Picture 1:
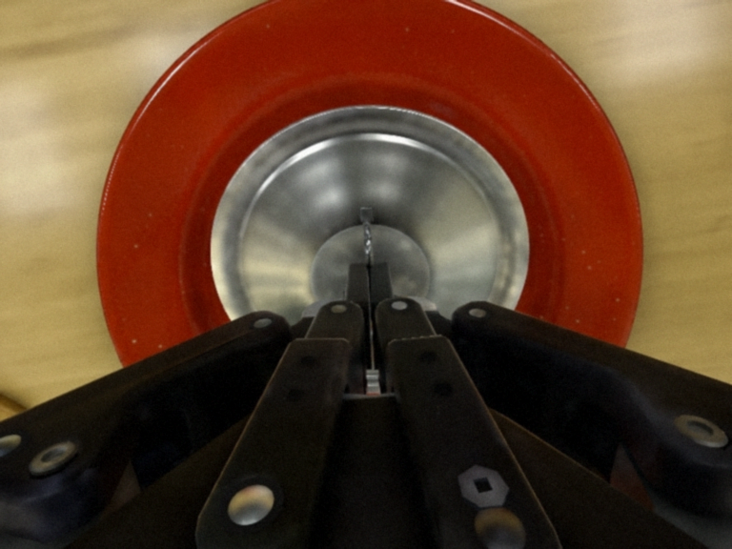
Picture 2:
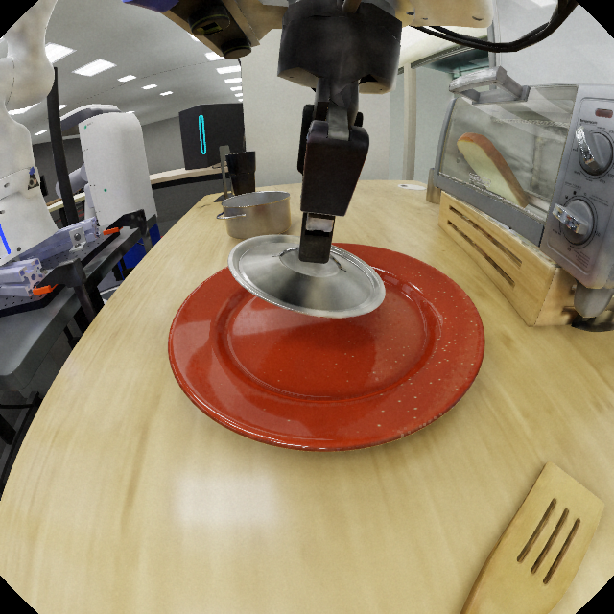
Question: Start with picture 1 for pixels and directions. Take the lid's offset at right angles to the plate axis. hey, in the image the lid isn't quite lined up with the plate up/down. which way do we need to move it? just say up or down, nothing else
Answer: down
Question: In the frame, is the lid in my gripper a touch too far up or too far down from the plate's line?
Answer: up
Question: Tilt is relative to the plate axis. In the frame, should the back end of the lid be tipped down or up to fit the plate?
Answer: up
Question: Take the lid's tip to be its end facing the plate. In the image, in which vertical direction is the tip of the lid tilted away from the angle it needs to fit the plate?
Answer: Up
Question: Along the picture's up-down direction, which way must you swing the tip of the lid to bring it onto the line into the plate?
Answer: Downward
